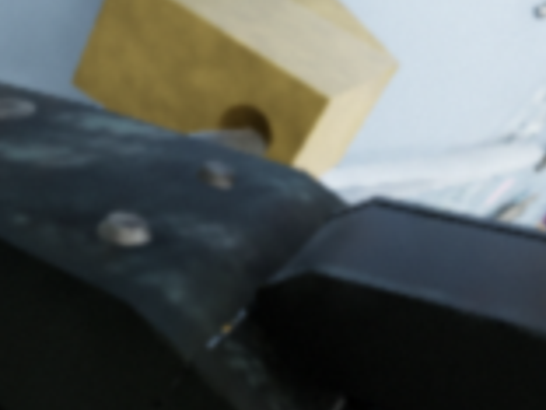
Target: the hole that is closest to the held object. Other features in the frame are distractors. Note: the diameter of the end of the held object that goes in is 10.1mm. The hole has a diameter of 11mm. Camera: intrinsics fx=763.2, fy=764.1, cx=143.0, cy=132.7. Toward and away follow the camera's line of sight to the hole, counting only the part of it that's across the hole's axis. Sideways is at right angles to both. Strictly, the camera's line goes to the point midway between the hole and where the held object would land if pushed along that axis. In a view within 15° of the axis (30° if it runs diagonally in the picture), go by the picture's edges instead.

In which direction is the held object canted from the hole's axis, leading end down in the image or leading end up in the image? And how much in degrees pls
Can't tell exactly from this view: probably between 3 degrees down and 34 degrees down. I'd look again from closer, or from another side.

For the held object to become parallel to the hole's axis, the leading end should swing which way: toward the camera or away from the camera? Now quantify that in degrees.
Can't tell exactly from this view: somewhere between 18 degrees toward and 14 degrees away. A closer look or another angle would help.

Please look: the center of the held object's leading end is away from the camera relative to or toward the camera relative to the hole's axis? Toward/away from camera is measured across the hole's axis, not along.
Toward

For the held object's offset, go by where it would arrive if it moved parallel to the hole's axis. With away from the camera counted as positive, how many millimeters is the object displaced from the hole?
-3.0 mm

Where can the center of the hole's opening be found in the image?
(244, 133)

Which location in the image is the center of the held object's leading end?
(252, 147)

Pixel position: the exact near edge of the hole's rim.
(268, 120)

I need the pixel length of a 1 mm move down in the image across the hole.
5.4

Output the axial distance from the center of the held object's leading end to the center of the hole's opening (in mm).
5.4 mm

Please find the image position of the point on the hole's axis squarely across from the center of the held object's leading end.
(231, 139)

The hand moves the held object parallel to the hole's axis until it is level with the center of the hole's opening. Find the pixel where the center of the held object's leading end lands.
(264, 140)

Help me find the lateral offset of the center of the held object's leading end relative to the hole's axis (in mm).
4.1 mm
